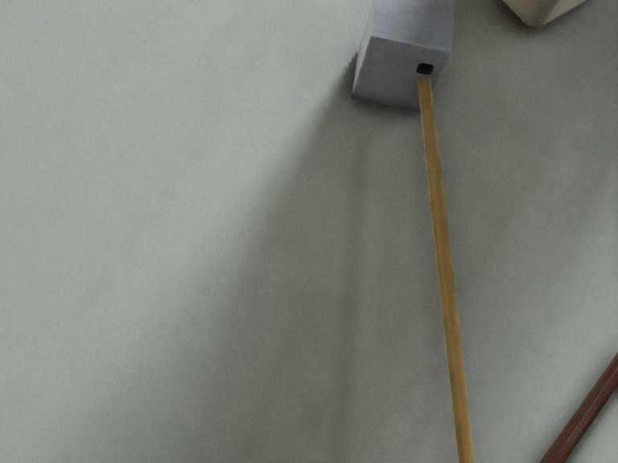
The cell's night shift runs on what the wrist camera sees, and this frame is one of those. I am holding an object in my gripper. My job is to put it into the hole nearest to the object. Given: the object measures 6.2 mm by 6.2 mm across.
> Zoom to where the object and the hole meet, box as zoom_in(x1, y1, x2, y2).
zoom_in(380, 30, 480, 130)
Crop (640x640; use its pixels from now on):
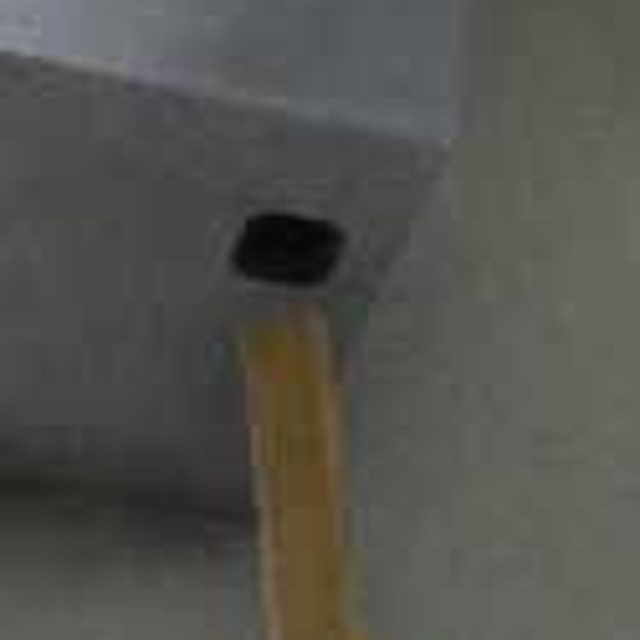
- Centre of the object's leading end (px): (284, 336)
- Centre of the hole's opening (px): (288, 250)
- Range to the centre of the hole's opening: 29.7 cm
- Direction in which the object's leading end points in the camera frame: [0.01, -0.88, 0.48]
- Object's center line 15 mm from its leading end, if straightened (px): (268, 501)
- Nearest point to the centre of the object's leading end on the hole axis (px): (279, 340)
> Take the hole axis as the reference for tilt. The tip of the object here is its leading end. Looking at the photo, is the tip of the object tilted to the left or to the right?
To the left.
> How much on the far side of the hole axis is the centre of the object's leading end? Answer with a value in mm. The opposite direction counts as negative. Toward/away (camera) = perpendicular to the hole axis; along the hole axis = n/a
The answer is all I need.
-0.5
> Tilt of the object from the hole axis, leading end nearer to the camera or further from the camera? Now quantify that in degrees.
Further, 4°
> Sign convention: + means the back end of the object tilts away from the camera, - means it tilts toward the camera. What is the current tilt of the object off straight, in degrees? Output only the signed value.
-4
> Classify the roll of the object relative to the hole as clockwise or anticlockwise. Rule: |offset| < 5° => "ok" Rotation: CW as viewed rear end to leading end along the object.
Anticlockwise
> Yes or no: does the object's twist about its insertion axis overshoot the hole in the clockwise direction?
No
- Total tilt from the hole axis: 10°
